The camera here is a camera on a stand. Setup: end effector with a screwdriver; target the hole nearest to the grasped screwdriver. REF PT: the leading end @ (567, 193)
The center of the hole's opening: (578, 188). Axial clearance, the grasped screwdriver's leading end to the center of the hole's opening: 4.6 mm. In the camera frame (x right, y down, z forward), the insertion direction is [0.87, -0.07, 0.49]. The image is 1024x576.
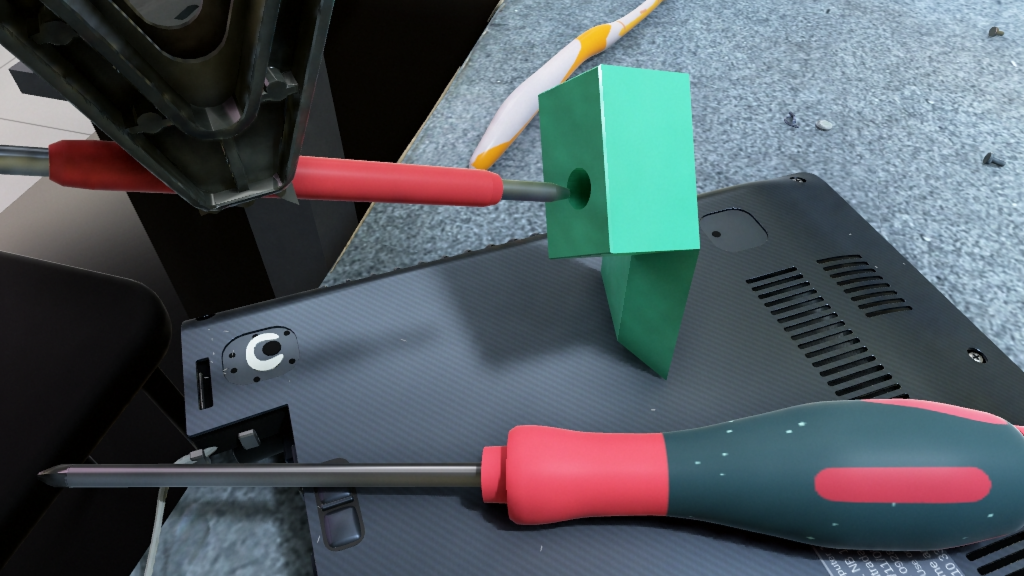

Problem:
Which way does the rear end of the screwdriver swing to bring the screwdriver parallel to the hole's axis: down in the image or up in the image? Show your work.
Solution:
Leading end at (567, 193)
50 mm back along its center line: (312, 178)
If it were straight, that would be at (306, 193)
The difference has a component of 15.6 px up in the image
At about 6.43 px/mm, that's 15.6 / 6.43 = 2.4 mm
Its rear end leans asin(2.4 / 50) = 3° that way, so its leading end points down in the image
So: Down
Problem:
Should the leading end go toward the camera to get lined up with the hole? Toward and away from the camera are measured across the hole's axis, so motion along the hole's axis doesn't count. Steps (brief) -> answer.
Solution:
Leading end at (567, 193), hole at (578, 188)
Gap along the axis ≈ 4.6 mm
Pushed straight in, it lands at (586, 193)
Its miss has a component of 8.3 px toward the camera
Scale that way ≈ 2.94 px/mm
Offset = 8.3 / 2.94 = 2.8 mm
So: No
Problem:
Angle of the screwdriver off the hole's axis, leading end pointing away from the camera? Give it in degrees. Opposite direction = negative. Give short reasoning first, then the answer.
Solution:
Leading end at (567, 193)
50 mm back along its center line: (312, 178)
If it were straight, that would be at (306, 193)
The difference has a component of 5.1 px toward the camera
At about 1.64 px/mm, that's 5.1 / 1.64 = 3.1 mm
Its rear end leans asin(3.1 / 50) = 4° that way, so its leading end points away from the camera
So: +4
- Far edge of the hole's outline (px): (566, 188)
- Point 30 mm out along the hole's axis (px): (440, 188)
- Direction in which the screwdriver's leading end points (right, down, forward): [0.83, -0.02, 0.55]
